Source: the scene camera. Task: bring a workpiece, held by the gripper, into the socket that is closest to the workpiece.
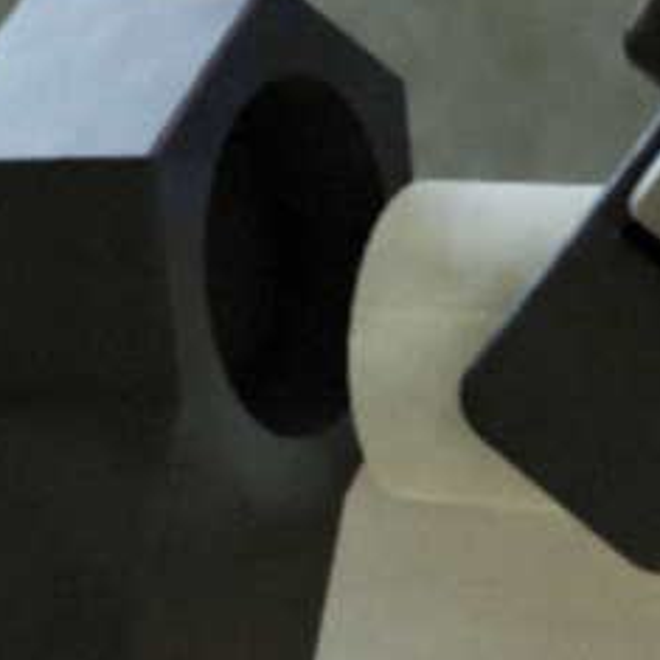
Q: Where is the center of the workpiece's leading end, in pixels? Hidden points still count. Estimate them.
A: (418, 339)
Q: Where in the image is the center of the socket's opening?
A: (301, 256)
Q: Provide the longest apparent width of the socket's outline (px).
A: 365 px
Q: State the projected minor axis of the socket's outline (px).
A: 186 px
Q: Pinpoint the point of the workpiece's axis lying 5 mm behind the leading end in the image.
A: (475, 343)
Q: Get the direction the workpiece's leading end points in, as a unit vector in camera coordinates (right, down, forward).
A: [-0.84, -0.06, 0.54]
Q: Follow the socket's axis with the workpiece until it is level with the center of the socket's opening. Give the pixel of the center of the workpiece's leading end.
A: (338, 338)
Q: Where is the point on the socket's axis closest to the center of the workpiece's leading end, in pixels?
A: (382, 256)
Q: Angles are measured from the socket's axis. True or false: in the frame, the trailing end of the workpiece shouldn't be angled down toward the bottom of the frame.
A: True
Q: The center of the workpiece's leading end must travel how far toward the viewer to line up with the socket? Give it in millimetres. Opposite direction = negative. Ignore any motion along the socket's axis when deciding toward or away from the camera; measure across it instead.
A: +6
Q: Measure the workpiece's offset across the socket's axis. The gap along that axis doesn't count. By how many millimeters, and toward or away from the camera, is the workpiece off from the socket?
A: 6 mm away from the camera.
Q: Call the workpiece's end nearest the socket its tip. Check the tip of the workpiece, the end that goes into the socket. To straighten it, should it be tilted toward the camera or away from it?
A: Away from it
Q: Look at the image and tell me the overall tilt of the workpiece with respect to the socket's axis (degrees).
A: 5°
